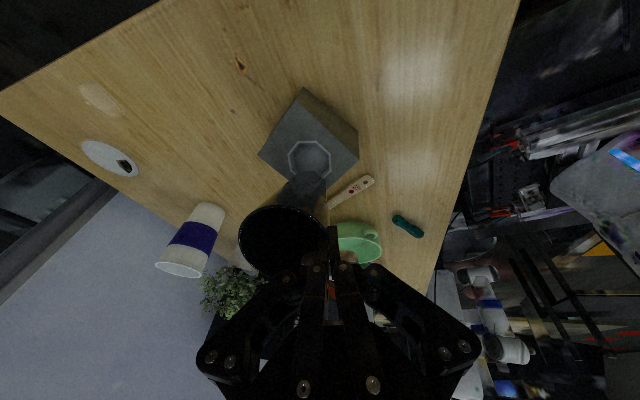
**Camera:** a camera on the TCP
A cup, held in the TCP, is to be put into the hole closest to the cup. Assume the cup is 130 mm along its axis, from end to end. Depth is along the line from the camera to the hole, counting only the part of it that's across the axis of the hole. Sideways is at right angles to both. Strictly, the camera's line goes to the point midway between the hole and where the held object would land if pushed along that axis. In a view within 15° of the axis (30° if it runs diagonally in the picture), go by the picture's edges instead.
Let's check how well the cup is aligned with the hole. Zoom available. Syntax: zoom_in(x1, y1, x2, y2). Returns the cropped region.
zoom_in(200, 110, 400, 310)
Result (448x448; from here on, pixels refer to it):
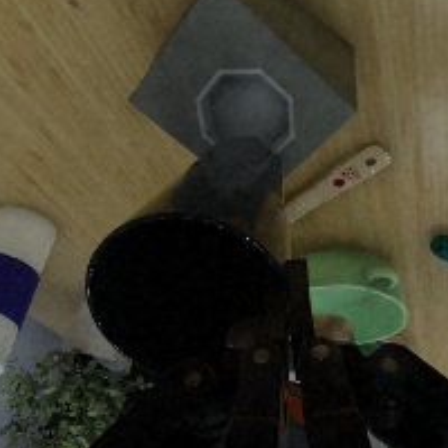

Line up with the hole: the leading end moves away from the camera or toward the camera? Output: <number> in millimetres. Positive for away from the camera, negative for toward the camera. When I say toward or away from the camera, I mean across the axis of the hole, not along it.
-31.2

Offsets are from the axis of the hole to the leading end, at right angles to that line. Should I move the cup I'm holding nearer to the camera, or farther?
I should move it nearer.

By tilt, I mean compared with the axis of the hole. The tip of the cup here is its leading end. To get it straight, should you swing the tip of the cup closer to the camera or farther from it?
closer

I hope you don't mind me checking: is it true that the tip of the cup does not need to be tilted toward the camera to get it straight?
No

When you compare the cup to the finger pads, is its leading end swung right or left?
right

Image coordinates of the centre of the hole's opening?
(245, 118)

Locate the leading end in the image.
(242, 174)

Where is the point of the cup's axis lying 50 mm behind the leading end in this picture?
(227, 209)

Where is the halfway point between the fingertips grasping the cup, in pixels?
(286, 281)

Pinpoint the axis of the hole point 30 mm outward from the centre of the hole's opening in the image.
(234, 139)

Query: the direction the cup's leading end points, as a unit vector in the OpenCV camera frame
[0.11, -0.43, 0.90]

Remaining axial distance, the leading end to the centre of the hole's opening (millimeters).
Can't tell exactly from this far: roughly 0 to 15 mm. A closer look would help.

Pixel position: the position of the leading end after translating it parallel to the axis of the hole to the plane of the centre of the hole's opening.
(246, 167)
